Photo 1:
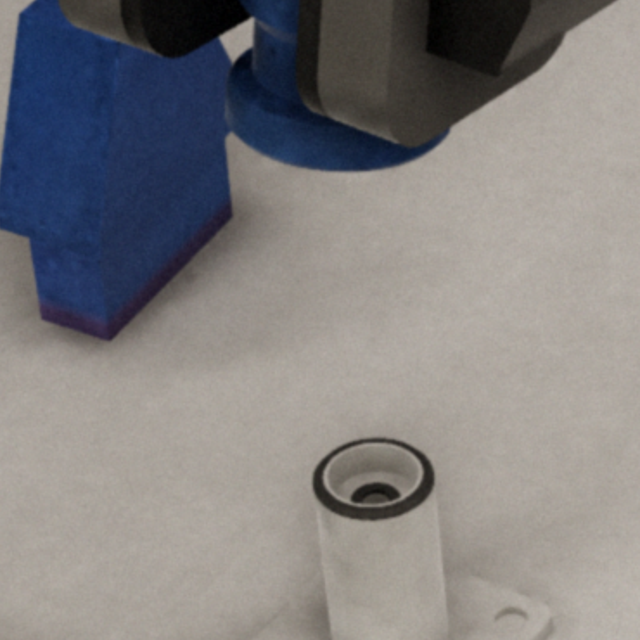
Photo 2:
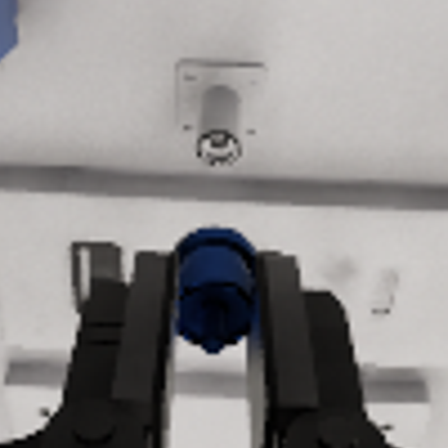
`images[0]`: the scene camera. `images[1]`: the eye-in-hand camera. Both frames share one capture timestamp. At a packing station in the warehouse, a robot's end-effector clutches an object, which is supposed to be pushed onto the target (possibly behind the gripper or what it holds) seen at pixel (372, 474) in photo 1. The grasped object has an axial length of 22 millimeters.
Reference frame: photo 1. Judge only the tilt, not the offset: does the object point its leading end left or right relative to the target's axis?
Left
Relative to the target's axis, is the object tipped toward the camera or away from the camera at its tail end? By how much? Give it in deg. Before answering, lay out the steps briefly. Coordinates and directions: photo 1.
If it were straight, the object would be seen about 55° from end-on
It's seen about 62° from end-on
Its tail end leans 62 - 55 = 7° away from the camera, so its leading end points toward the camera
=> Away, 7 deg
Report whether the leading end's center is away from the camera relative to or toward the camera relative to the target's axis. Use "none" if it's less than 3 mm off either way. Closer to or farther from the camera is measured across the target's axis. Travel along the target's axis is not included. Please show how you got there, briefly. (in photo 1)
Photo 1: leading end at (338, 124), target at (372, 474)
Photo 2: leading end at (213, 260), target at (218, 150)
Let g be the gap along the axis, d the offset away from photo 1's camera, and s the offset to the right in photo 1
s ≈ 0.0 mm
In photo 1 it looks 22.6 mm out along the axis: 0.77 g + 0.64 d = 22.6
In photo 2 it looks 18.2 mm out along the axis: 0.62 g - 0.62 d - 0.48 s = 18.2
Solving: g = 29.4 mm, d = 0.0 mm
=> none
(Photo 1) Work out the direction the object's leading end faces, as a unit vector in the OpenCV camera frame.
[-0.07, 0.86, 0.51]
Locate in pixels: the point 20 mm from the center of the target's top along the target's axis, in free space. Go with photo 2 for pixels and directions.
(215, 222)
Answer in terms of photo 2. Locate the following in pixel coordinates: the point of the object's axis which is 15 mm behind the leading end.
(212, 316)
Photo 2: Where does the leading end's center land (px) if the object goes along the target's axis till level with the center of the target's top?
(218, 150)
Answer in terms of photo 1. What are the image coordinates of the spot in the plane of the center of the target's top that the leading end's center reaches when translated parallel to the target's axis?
(372, 475)
